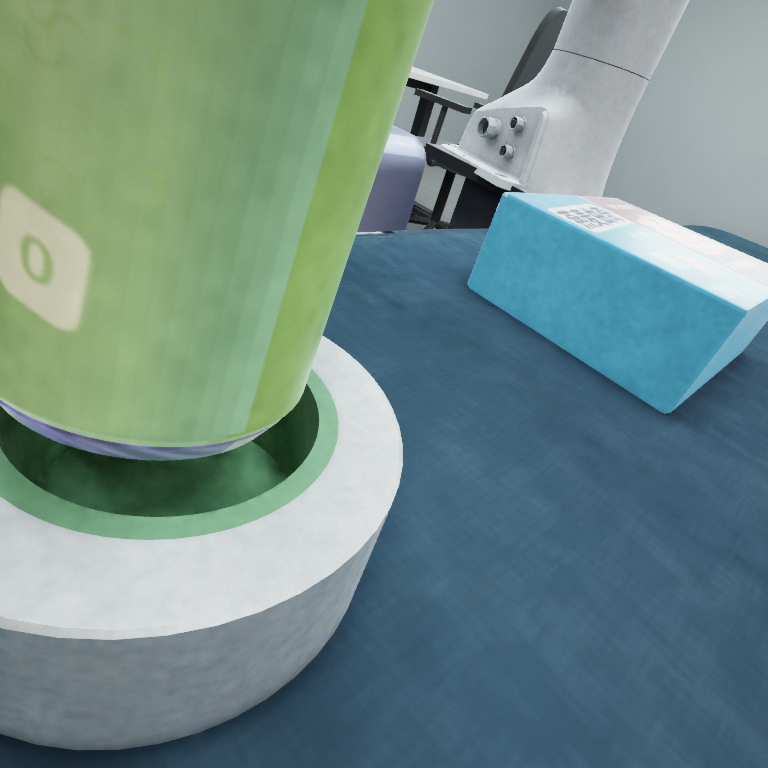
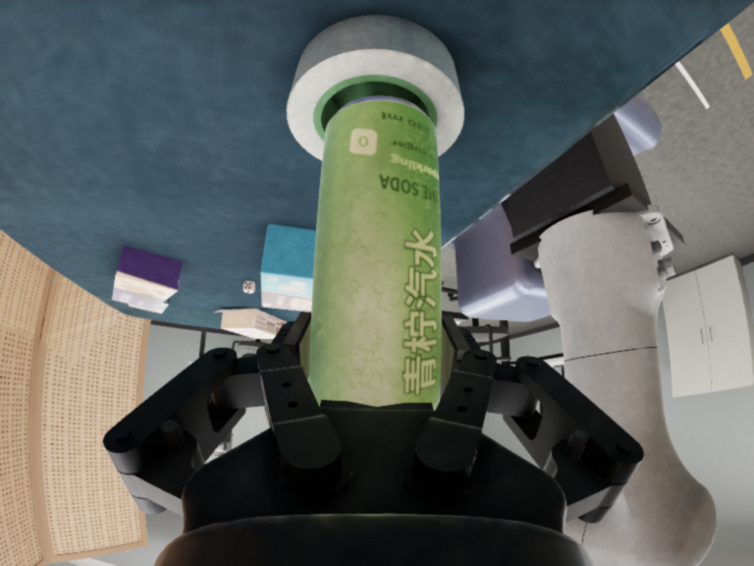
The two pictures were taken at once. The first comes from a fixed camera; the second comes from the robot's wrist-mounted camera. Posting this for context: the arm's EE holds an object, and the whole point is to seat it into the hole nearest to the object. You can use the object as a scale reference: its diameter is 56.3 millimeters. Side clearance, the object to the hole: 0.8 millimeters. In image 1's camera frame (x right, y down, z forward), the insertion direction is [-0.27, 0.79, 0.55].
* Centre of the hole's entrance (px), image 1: (176, 400)
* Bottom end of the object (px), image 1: (150, 378)
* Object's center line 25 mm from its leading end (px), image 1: (172, 253)
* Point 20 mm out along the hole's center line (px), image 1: (181, 313)
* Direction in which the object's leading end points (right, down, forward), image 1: [-0.35, 0.84, 0.42]
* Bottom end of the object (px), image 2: (381, 125)
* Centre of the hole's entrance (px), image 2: (375, 122)
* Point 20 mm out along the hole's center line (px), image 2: (374, 150)
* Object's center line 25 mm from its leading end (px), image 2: (380, 166)
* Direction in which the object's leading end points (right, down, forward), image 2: [0.02, -0.99, 0.16]
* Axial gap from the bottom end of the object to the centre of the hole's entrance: 0.52 cm
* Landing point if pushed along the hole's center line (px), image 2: (381, 118)
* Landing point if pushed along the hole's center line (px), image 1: (149, 399)

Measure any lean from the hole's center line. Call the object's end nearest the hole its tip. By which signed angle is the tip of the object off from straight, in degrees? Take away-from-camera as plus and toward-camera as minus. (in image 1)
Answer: -6°

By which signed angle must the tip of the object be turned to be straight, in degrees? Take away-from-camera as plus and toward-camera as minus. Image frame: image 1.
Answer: +6°

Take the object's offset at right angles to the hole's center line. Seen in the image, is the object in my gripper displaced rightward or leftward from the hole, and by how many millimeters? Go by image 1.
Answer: Leftward, 4.8 mm

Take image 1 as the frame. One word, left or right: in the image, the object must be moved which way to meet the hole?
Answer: right

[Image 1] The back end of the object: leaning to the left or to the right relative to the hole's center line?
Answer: Right

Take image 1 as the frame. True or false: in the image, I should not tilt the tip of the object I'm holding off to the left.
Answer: True
